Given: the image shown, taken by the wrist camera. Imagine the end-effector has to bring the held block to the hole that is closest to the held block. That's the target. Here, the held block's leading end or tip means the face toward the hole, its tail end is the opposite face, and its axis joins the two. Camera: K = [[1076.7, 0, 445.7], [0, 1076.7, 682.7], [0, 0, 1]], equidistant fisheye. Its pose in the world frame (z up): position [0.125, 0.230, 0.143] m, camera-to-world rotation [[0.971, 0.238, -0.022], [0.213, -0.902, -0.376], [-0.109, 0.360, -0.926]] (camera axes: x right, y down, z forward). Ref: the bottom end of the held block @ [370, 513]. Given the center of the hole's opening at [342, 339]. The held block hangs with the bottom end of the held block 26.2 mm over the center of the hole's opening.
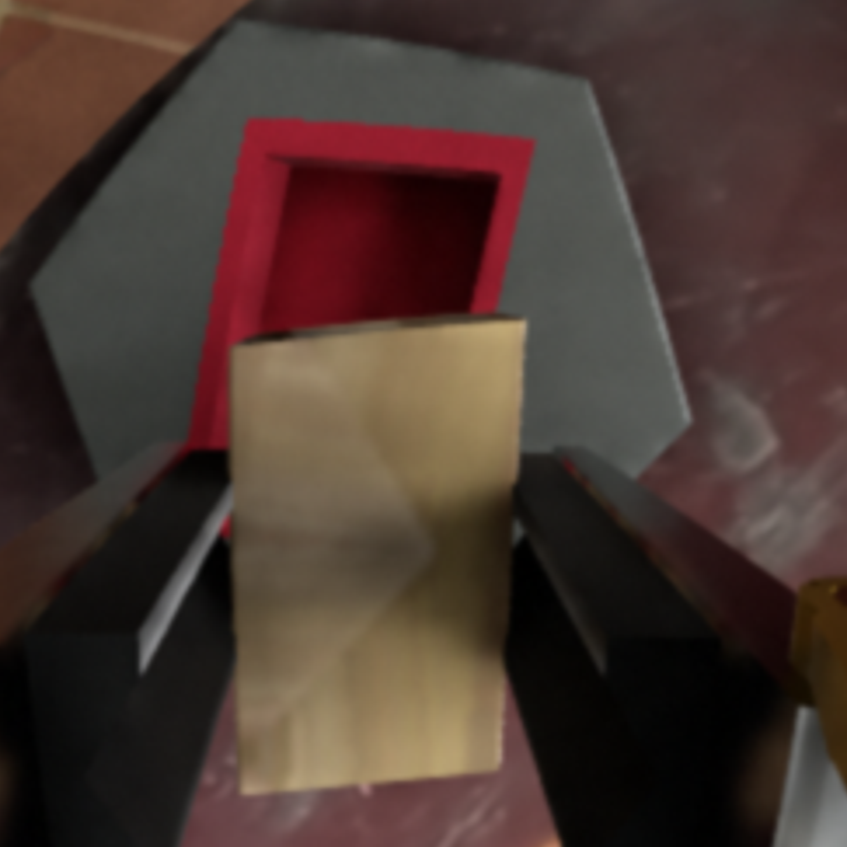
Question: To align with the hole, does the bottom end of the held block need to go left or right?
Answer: left

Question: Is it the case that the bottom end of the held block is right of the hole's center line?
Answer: yes

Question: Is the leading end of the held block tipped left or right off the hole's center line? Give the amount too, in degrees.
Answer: left, 10°

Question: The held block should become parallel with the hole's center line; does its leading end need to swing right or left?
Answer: right

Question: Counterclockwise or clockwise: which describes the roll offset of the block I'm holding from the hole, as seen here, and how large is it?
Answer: Counterclockwise, 10°.

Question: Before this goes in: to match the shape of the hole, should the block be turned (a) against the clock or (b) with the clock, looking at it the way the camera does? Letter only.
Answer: b

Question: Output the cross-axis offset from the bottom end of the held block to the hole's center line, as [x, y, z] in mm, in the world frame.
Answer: [-13.1, 19.0, 0.0]

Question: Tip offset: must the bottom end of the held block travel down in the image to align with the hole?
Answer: no

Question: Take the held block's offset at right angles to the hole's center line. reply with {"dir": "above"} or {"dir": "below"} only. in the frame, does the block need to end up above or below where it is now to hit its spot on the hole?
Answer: {"dir": "above"}

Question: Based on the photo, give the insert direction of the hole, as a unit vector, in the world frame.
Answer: [0.00, 0.00, -1.00]

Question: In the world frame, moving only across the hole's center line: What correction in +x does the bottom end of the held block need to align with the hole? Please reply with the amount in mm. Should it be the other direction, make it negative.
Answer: -13.1

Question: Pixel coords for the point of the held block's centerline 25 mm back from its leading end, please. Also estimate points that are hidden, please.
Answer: [371, 562]

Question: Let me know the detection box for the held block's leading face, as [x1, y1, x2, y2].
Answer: [256, 311, 494, 701]

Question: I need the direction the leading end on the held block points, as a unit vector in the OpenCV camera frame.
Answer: [-0.07, -0.36, 0.93]

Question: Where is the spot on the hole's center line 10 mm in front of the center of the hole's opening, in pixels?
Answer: [328, 343]

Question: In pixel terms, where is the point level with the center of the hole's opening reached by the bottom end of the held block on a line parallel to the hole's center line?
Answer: [401, 477]

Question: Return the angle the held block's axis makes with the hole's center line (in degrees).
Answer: 10°

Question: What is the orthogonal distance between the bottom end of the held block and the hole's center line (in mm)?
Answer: 23.1 mm
